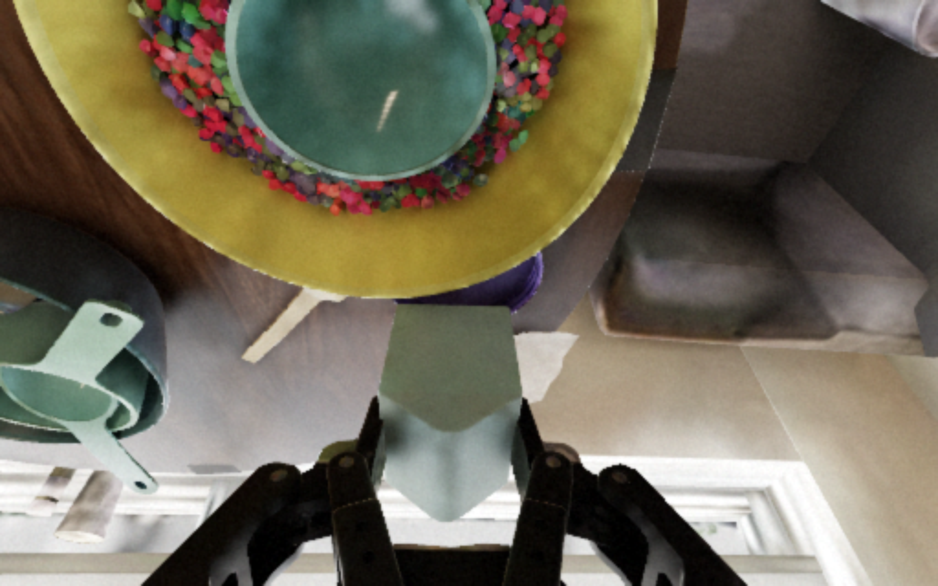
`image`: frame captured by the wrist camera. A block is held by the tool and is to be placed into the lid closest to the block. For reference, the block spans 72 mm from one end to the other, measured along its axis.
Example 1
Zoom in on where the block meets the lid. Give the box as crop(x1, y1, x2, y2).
crop(60, 6, 640, 586)
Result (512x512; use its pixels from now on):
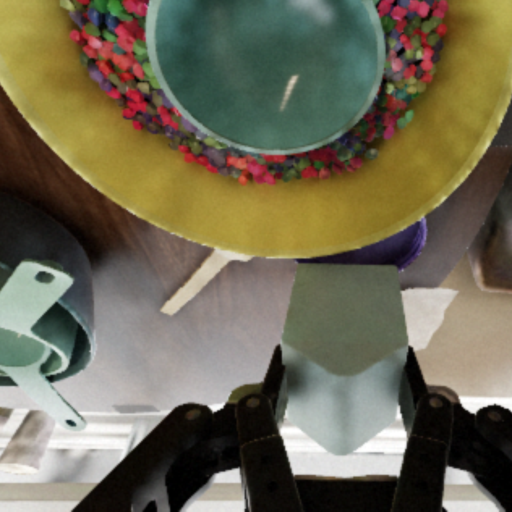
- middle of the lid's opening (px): (355, 239)
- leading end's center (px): (346, 302)
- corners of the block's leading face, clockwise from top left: (297, 261), (397, 264), (388, 337), (300, 335)
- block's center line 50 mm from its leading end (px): (344, 375)
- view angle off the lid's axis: 44 degrees
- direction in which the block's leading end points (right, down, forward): [-0.02, -0.54, 0.84]
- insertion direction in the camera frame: [-0.03, -0.72, 0.69]
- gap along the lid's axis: 5.79 cm
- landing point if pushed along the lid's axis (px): (346, 229)

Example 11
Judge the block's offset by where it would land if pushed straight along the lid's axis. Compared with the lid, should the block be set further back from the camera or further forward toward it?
Further back

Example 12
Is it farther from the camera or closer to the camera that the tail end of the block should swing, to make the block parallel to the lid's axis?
farther

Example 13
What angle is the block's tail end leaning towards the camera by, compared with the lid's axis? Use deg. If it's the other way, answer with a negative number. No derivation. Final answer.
+13

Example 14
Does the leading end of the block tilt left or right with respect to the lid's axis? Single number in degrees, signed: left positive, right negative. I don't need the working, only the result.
0
